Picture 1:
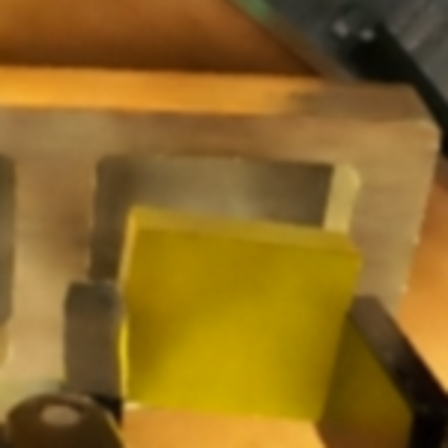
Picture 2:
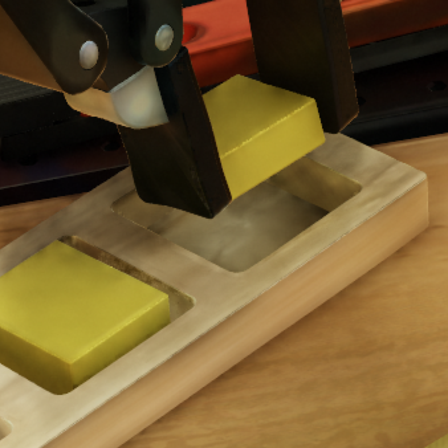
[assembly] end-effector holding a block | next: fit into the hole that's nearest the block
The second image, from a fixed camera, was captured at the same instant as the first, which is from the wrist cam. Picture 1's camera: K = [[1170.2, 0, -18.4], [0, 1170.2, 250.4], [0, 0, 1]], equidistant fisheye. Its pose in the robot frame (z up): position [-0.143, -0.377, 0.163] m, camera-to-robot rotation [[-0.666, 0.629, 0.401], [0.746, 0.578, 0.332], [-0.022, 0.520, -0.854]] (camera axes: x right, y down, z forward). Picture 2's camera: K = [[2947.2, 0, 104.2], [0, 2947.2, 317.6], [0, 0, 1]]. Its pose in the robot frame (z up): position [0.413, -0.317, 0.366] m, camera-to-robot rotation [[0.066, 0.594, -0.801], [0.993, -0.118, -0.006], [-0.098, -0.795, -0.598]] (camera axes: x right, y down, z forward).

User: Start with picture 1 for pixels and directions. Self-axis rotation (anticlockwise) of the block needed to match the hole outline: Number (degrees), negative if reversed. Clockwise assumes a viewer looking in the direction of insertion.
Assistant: 5
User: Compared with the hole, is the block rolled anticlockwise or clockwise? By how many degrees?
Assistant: Clockwise, 5°
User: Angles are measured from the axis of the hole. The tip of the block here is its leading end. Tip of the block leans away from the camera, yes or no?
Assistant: Yes
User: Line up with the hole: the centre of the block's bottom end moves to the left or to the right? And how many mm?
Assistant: Right, 0.3 mm
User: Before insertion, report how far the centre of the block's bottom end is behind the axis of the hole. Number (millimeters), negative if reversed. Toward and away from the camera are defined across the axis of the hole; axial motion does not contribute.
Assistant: -0.3
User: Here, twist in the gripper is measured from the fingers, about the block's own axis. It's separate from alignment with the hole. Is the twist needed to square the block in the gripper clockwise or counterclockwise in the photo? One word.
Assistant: counterclockwise
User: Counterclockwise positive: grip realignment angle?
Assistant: +4°
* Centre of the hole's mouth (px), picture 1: [215, 270]
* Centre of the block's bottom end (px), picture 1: [222, 301]
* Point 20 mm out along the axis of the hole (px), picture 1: [236, 348]
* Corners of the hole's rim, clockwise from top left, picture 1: [95, 152], [361, 163], [317, 373], [78, 369]
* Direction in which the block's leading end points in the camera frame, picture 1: [0.04, -0.34, 0.94]
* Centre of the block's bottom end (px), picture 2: [231, 163]
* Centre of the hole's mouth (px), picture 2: [236, 197]
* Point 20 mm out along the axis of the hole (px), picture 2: [229, 118]
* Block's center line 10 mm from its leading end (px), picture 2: [220, 121]
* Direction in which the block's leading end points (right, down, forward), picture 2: [0.25, 0.84, 0.48]
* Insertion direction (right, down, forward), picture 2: [0.10, 0.80, 0.60]
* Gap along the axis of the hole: 8.8 mm
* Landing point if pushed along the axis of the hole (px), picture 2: [234, 198]
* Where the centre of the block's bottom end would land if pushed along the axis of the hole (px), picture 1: [213, 269]
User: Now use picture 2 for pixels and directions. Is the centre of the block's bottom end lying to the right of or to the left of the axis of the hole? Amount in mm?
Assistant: Left, 0.4 mm
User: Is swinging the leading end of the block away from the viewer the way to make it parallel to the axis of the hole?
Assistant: Yes
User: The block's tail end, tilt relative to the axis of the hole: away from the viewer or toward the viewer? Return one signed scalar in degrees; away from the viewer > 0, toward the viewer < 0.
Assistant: 7
